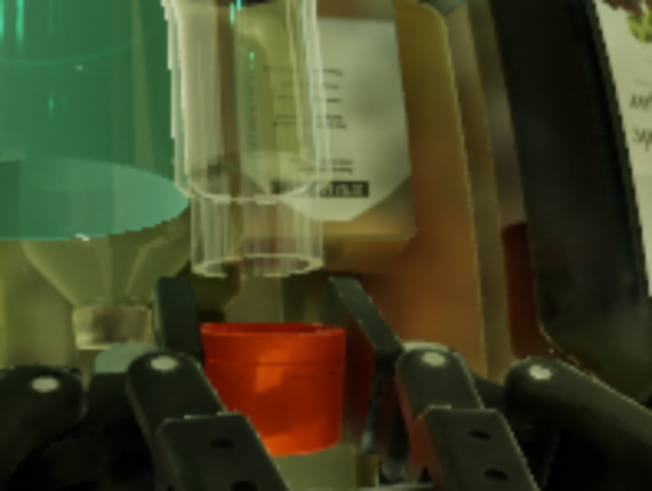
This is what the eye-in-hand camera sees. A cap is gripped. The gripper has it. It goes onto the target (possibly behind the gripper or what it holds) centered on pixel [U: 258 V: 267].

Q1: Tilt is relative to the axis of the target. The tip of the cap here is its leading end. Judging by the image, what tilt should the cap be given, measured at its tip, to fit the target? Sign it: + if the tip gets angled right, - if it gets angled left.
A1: -3°

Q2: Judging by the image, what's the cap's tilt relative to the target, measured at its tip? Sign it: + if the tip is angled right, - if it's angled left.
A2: 3°

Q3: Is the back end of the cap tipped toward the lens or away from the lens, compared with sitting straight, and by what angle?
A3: Away from the lens, 10°

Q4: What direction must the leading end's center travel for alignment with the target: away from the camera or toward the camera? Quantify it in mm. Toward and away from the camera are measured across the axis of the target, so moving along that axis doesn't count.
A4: Hard to tell from this view: somewhere between 16.0 mm toward and 1.0 mm away. I'd look again from closer, or from another side.

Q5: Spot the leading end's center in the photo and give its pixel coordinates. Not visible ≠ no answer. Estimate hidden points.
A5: [265, 327]

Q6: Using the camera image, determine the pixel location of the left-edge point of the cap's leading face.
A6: [186, 327]

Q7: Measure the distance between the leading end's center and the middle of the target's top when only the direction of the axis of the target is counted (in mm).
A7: 11.7 mm

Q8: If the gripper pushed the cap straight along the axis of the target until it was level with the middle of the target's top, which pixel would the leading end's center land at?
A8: [263, 269]
